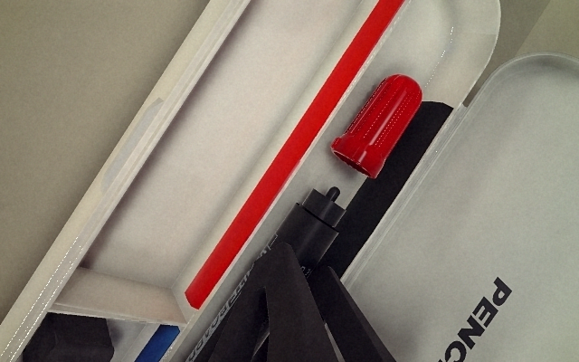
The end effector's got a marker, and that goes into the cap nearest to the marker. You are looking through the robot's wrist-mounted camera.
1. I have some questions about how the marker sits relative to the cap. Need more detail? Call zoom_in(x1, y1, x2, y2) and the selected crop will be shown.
zoom_in(270, 110, 410, 250)
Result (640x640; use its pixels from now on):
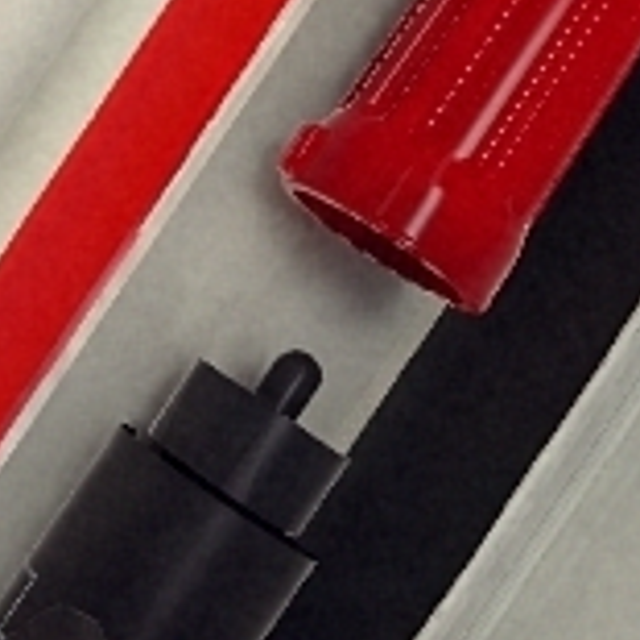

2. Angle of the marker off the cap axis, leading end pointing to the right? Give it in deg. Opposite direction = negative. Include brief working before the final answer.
Leading end at [311, 353]
20 mm back along its center line: [161, 571]
If it were straight, that would be at [162, 572]
The difference has a component of 2.1 px to the left
At about 13.28 px/mm, that's 2.1 / 13.28 = 0.2 mm
Its rear end leans asin(0.2 / 20) = 1° that way, so its leading end points to the right
Answer: 1

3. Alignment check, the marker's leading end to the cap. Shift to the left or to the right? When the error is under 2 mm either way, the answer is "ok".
ok

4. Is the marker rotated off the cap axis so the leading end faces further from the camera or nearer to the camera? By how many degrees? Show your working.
If it were straight, the marker would be seen about 88° from end-on
It's seen about 88° from end-on
Its rear end leans 88 - 88 = 0°
Answer: 0°

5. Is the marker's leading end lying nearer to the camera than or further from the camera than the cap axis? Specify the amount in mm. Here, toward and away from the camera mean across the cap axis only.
Can't tell exactly from this view: probably between 0.0 mm and 11.0 mm further. I'd look again from closer, or from another side.
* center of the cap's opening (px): [377, 246]
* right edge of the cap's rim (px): [463, 303]
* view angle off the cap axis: 83°
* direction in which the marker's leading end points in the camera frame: [0.57, -0.82, -0.02]
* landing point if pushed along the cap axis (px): [379, 251]
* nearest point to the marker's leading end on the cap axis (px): [307, 350]
